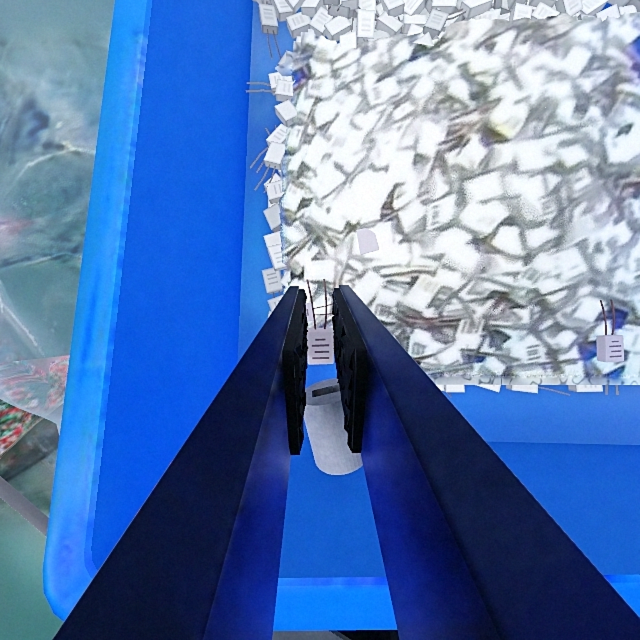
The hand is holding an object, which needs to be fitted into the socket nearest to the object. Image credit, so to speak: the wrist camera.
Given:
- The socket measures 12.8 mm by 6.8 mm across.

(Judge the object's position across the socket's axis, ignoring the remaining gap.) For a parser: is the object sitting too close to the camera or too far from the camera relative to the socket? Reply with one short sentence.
It is too far from the camera.
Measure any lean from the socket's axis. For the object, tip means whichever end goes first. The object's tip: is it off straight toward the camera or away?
Away, by 14°.
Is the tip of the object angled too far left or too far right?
Too far left
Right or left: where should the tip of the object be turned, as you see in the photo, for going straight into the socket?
right
